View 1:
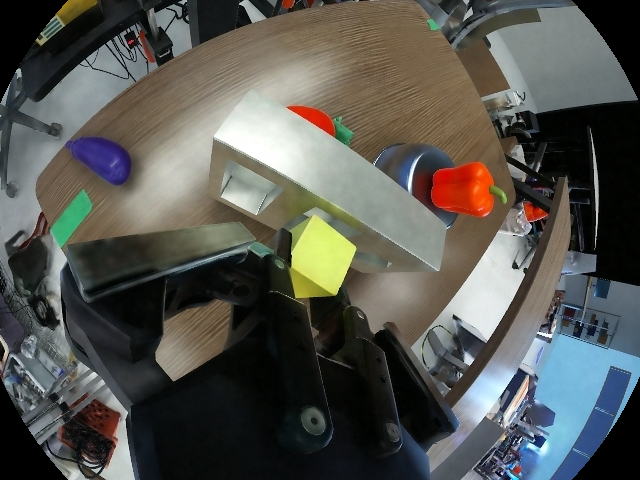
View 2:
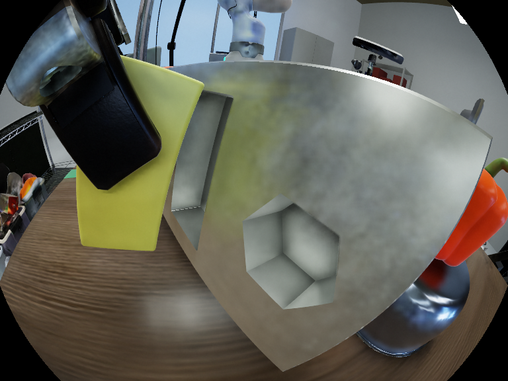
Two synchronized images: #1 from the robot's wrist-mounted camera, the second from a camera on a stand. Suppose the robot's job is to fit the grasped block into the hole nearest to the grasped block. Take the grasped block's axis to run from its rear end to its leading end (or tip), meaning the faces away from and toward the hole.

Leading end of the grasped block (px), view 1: (309, 243)
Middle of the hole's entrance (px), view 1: (315, 229)
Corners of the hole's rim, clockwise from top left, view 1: (279, 226), (316, 206), (363, 233), (314, 244)
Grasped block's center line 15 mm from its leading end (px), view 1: (298, 264)
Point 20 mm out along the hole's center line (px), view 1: (303, 259)
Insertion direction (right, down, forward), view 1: [0.34, -0.90, 0.29]
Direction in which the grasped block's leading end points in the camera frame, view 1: [0.40, -0.79, 0.47]
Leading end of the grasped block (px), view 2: (165, 163)
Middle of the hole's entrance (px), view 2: (190, 169)
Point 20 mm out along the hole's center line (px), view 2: (140, 171)
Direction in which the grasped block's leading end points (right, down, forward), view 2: [0.75, 0.12, 0.64]
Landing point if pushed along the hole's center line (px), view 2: (190, 163)
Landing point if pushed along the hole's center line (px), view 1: (314, 228)

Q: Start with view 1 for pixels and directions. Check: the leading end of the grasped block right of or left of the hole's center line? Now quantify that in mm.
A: 0 mm

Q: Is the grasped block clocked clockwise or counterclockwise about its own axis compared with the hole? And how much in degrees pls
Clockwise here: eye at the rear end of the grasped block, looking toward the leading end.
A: 0 degrees

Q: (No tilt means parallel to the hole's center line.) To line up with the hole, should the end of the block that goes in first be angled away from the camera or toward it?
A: toward

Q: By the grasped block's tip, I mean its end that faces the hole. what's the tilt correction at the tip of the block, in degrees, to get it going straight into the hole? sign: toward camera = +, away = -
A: +11°

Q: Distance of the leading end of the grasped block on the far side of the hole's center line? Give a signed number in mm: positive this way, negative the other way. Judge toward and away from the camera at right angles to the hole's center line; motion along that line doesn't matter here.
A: -2

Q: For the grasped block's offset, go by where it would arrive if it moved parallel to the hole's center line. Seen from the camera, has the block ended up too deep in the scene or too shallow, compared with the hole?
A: Too shallow

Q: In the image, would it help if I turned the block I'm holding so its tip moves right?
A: No

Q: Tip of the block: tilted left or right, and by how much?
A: Right by 6°

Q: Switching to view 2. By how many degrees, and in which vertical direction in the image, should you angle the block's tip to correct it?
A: 11° up

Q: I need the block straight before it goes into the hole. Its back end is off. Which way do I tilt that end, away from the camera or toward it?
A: Toward the camera.

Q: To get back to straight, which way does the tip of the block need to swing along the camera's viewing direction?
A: Away from the camera
